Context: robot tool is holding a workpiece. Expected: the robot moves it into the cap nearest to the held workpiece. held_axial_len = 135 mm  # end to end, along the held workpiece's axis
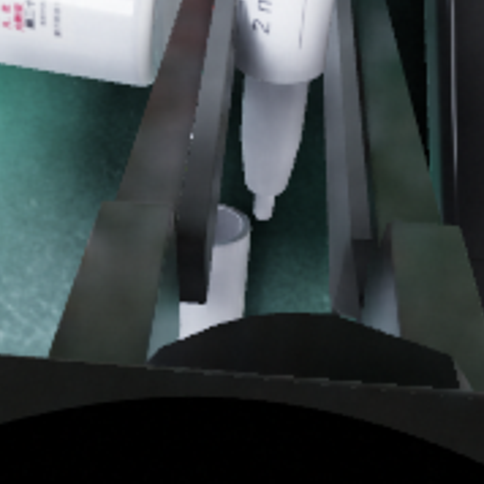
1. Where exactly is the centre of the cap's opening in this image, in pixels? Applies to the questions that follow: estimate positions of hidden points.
(213, 223)
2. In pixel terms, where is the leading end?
(262, 218)
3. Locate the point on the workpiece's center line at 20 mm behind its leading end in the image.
(271, 125)
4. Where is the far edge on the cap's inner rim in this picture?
(215, 207)
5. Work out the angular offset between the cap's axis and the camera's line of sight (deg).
56
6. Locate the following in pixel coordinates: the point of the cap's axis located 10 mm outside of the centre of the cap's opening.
(216, 178)
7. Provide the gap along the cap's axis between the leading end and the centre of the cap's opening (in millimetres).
8.4
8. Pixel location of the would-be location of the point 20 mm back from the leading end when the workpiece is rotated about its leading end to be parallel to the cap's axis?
(270, 116)
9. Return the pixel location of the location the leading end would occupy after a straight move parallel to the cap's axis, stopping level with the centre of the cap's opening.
(259, 258)
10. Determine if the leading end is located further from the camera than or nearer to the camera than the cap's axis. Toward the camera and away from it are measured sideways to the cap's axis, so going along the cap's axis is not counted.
nearer
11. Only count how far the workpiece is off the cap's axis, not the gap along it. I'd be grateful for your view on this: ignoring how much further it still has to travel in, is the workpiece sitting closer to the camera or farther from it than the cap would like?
closer
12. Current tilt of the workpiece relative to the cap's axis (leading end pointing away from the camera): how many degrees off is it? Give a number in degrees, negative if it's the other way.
9
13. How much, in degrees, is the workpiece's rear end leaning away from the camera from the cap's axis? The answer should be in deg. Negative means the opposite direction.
-9
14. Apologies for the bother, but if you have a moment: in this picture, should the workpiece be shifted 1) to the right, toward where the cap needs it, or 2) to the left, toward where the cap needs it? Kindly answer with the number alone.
2
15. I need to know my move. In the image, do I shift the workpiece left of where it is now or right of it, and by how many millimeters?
Left of it, 9.1 mm
